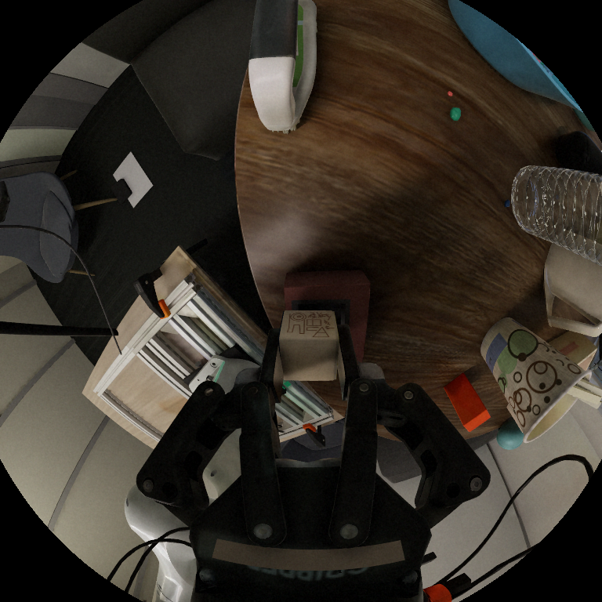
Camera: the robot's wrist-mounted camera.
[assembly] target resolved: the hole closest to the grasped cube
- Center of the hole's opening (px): (321, 324)
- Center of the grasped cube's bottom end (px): (309, 330)
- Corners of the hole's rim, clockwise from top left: (296, 304), (345, 302), (343, 342), (299, 343)
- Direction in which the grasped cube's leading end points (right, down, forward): [0.03, -0.44, 0.90]
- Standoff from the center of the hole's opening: 10.0 mm
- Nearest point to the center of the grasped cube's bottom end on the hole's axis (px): (322, 332)

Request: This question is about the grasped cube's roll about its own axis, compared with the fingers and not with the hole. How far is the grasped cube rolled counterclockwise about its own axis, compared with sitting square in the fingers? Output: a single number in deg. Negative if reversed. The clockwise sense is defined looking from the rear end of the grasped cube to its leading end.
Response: -2.1

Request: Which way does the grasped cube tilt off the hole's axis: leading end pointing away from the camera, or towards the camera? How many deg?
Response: 1.0° away

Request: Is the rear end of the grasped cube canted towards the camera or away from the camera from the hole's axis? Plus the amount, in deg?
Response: 1.0° towards

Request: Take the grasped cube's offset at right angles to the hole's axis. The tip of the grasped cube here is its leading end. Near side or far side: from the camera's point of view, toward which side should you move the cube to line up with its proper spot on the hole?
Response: Far side

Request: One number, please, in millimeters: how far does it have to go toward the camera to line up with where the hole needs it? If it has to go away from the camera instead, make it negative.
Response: -2.5 mm

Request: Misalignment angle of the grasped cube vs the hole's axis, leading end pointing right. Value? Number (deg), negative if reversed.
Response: 0.4
